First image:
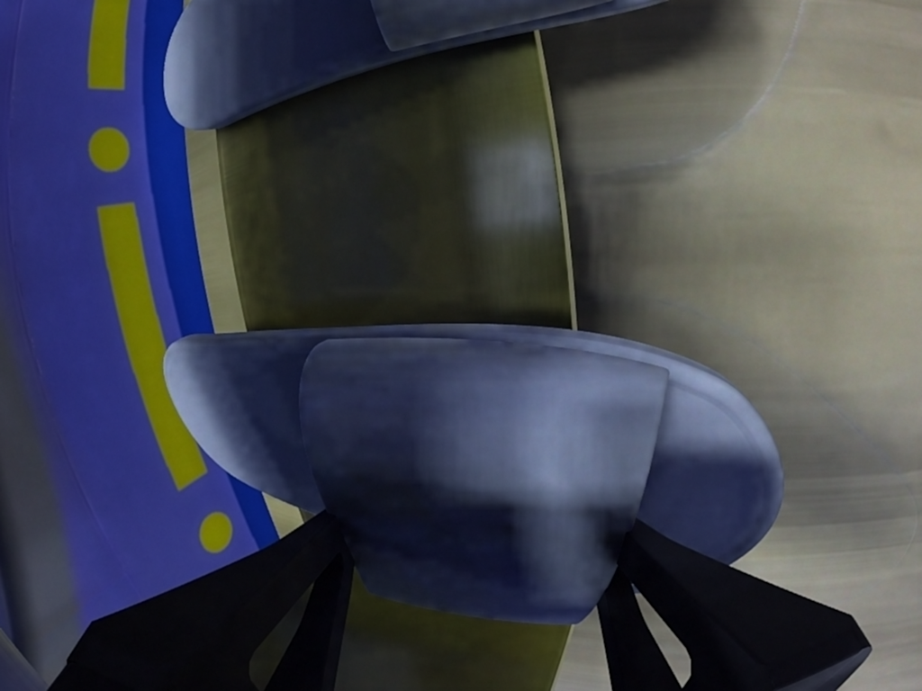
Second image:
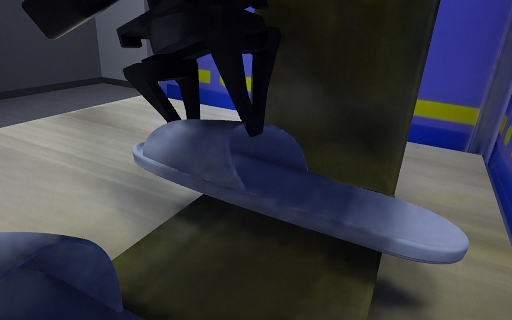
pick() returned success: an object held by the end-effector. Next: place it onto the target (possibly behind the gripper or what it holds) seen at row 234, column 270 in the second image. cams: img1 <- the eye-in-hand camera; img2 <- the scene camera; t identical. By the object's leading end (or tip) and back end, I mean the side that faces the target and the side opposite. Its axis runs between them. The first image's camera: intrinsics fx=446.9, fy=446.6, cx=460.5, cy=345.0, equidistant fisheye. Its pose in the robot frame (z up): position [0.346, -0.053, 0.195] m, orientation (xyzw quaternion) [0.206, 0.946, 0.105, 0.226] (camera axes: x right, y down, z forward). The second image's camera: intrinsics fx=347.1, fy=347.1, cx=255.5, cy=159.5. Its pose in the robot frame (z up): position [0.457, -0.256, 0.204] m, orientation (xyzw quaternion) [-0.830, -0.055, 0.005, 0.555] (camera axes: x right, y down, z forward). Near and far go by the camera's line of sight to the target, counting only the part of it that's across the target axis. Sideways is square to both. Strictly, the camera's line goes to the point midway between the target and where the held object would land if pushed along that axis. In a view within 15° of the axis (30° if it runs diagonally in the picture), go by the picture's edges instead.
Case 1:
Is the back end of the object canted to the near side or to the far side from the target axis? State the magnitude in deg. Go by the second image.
Far side, 9.5°
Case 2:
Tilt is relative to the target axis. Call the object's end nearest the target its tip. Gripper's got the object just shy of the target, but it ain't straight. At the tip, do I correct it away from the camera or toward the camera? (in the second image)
Away
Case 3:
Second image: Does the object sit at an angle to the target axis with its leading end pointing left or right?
Left
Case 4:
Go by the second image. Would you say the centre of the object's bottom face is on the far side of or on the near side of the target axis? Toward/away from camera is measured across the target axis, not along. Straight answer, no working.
Far side
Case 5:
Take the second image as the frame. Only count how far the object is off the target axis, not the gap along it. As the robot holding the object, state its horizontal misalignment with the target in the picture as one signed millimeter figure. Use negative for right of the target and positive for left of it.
-1.2 mm
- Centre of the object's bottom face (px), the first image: (384, 447)
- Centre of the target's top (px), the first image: (377, 360)
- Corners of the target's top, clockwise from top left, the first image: (215, 134), (532, 17), (578, 601), (311, 543)
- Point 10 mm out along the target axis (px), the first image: (363, 368)
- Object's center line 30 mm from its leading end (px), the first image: (339, 503)
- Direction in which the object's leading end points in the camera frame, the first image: [0.38, -0.47, 0.80]
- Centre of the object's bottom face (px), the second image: (275, 192)
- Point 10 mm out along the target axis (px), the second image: (271, 222)
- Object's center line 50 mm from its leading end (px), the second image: (287, 129)
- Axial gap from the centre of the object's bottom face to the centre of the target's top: 18.7 mm
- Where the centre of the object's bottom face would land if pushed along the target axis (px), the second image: (273, 213)
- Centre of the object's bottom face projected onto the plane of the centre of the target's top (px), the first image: (409, 425)
